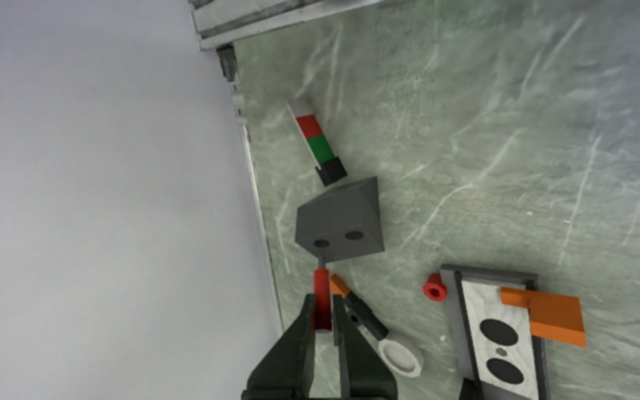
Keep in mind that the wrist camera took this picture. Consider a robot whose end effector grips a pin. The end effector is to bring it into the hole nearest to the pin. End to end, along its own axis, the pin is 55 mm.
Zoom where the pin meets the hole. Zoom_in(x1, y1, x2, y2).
zoom_in(270, 220, 370, 320)
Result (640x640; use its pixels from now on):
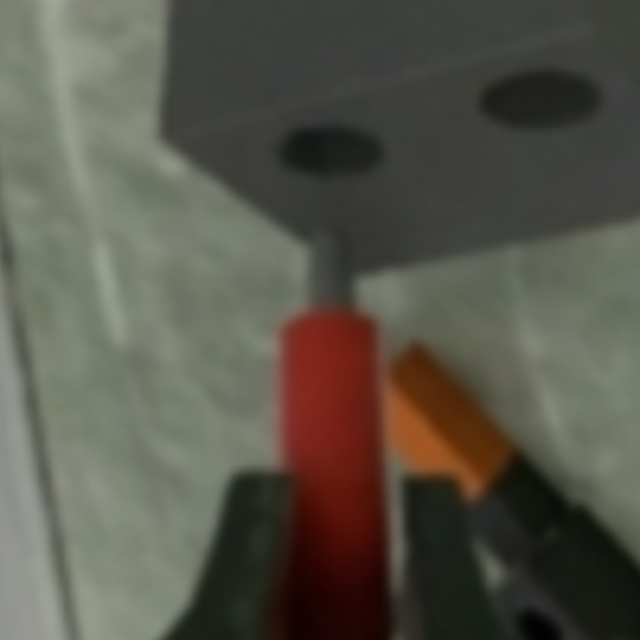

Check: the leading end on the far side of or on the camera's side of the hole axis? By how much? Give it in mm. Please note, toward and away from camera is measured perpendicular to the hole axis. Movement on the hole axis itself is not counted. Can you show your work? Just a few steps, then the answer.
Leading end at (330, 232), hole at (329, 152)
Gap along the axis ≈ 10.4 mm
Pushed straight in, it lands at (331, 157)
Its miss has a component of 5.2 px away from the camera
Scale that way ≈ 3.46 px/mm
Offset = 5.2 / 3.46 = 1.5 mm
Final answer: Far side, 1.5 mm

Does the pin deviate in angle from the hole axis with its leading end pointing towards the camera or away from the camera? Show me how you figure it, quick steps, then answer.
If it were straight, the pin would be seen about 66° from end-on
It's seen about 63° from end-on
Its rear end leans 66 - 63 = 3° towards the camera, so its leading end points away from the camera
Final answer: Away

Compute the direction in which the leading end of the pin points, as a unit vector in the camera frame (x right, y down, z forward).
[-0.01, -0.76, 0.65]

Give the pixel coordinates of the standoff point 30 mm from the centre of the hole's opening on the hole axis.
(327, 382)

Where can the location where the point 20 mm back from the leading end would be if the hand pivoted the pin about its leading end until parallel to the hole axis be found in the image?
(329, 390)

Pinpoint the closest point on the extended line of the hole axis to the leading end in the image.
(328, 227)
